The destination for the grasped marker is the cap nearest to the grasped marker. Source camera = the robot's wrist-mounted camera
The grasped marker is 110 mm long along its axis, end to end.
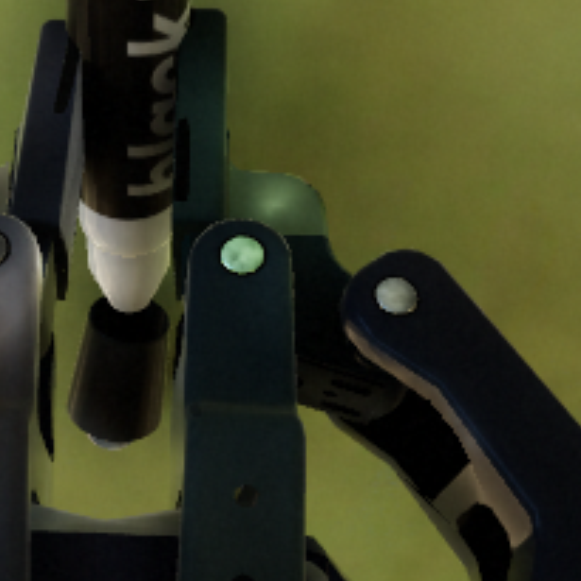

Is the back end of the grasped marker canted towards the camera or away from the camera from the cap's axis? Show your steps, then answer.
If it were straight, the grasped marker would be seen about 54° from end-on
It's seen about 40° from end-on
Its back end leans 54 - 40 = 14° towards the camera, so its leading end points away from the camera
Answer: Towards

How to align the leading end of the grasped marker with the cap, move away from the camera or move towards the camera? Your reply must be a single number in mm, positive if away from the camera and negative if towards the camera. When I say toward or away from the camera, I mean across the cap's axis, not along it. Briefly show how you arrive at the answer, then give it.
Leading end at (129, 295), cap at (129, 318)
Gap along the axis ≈ 3.0 mm
Pushed straight in, it lands at (127, 308)
Its miss has a component of 9.9 px away from the camera
Scale that way ≈ 3.26 px/mm
Offset = 9.9 / 3.26 = 3.0 mm
Answer: -3.0

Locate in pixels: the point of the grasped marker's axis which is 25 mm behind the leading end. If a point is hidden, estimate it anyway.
(128, 198)

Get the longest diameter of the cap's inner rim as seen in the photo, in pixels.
80

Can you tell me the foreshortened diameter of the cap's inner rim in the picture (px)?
48

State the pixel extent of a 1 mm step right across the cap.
5.5
